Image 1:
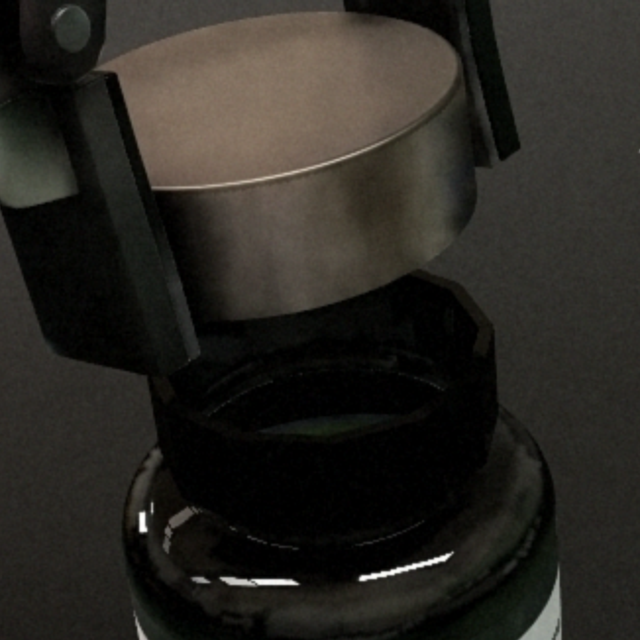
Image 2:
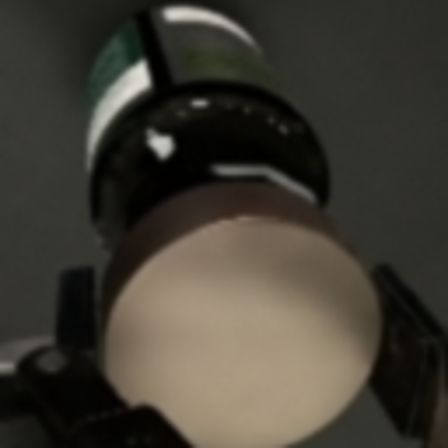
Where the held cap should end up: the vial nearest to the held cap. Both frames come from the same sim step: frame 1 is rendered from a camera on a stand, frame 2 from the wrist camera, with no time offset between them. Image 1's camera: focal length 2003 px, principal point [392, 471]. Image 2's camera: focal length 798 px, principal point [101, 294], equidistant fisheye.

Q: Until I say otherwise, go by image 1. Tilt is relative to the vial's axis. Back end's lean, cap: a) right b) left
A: b
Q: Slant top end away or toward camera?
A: toward
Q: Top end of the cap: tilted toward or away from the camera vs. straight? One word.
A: away
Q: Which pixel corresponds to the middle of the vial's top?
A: [319, 343]
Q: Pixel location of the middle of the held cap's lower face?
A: [273, 219]
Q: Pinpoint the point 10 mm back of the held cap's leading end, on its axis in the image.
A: [259, 149]
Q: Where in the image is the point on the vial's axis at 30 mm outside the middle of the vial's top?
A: [297, 147]
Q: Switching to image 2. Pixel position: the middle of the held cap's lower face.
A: [230, 302]
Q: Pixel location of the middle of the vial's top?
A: [230, 258]
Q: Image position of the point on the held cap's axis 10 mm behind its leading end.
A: [239, 328]
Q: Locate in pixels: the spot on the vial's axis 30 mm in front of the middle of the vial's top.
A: [255, 338]
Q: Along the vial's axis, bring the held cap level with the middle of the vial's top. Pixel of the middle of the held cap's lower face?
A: [215, 249]
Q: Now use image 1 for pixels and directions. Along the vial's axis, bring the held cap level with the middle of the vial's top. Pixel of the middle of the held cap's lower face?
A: [289, 350]
